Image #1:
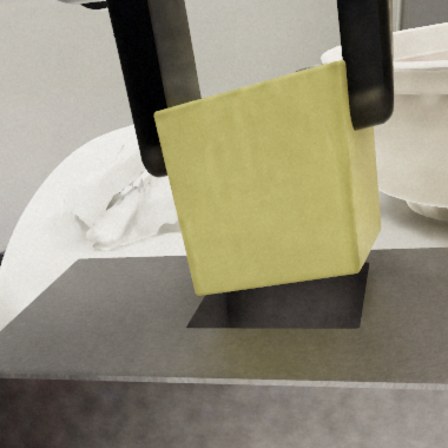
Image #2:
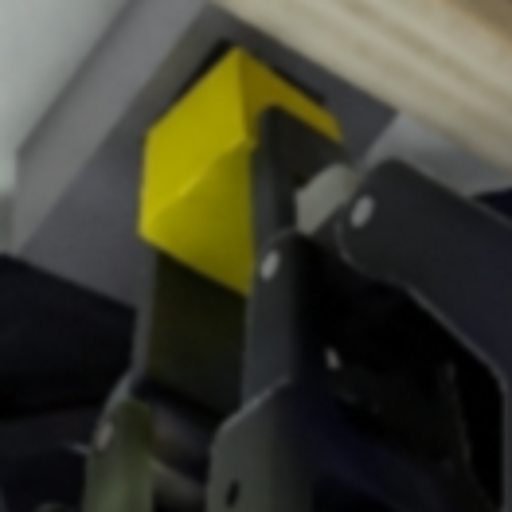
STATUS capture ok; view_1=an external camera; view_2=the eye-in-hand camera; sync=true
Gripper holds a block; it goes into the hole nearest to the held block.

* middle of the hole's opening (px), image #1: (282, 293)
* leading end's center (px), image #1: (292, 262)
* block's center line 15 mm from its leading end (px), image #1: (279, 178)
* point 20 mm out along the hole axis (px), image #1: (279, 184)
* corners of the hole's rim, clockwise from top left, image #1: (223, 265), (369, 262), (359, 328), (185, 328)
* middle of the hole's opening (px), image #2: (235, 120)
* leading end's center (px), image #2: (241, 126)
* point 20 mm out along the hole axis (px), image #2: (256, 175)
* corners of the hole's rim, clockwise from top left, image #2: (221, 35), (327, 97), (247, 198), (139, 143)
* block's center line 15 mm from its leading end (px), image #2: (245, 172)
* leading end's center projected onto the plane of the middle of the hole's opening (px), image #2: (236, 112)
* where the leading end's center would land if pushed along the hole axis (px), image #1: (292, 290)
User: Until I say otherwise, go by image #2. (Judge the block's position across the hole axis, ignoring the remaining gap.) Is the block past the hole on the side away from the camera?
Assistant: No
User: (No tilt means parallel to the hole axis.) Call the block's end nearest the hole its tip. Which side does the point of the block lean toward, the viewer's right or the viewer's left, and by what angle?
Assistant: The viewer's right, 10.0°
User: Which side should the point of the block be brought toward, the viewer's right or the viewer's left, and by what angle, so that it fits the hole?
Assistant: The viewer's left, 10.0°
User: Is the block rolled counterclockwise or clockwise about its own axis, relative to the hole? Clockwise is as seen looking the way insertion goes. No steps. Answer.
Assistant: clockwise
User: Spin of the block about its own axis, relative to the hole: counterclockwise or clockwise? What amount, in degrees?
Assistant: 4.4 degrees clockwise
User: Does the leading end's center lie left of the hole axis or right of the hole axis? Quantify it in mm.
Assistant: 1 mm right
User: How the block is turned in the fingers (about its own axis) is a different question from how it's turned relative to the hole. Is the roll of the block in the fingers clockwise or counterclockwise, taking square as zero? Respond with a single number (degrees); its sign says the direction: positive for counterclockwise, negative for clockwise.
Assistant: -5.0
